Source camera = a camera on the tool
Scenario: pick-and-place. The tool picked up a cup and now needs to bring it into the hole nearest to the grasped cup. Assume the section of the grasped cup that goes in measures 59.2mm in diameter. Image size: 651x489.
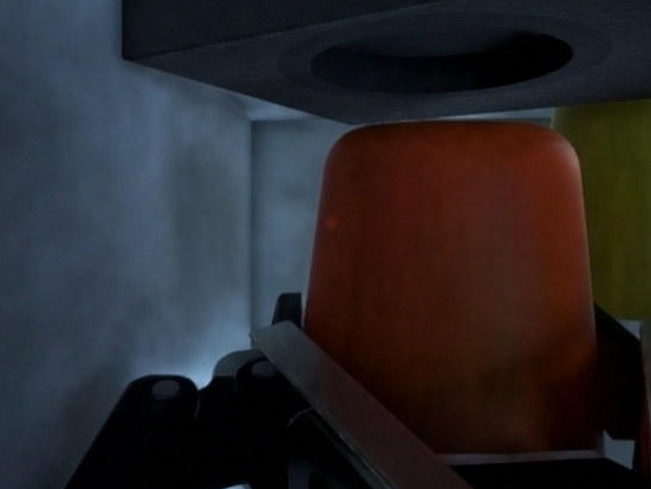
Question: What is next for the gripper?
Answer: Swing the cup's rear end 4° toward the viewer, pivoting on its leading end. Move the cup 2.8 mm to the left and 3.6 mm toward the viewer. Then slide it straight in.

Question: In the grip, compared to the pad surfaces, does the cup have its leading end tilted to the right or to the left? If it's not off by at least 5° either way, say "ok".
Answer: ok
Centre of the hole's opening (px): (435, 67)
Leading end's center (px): (447, 127)
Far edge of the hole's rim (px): (436, 93)
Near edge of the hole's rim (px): (433, 27)
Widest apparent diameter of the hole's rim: 266 px
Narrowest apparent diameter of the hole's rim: 66 px
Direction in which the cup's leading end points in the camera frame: [0.01, -1.00, -0.07]
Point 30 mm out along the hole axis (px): (434, 194)
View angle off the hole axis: 76°
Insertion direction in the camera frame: [0.00, -1.00, 0.00]
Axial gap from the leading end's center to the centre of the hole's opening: 13.7 mm
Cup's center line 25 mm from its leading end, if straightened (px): (447, 231)
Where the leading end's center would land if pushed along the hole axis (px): (447, 70)
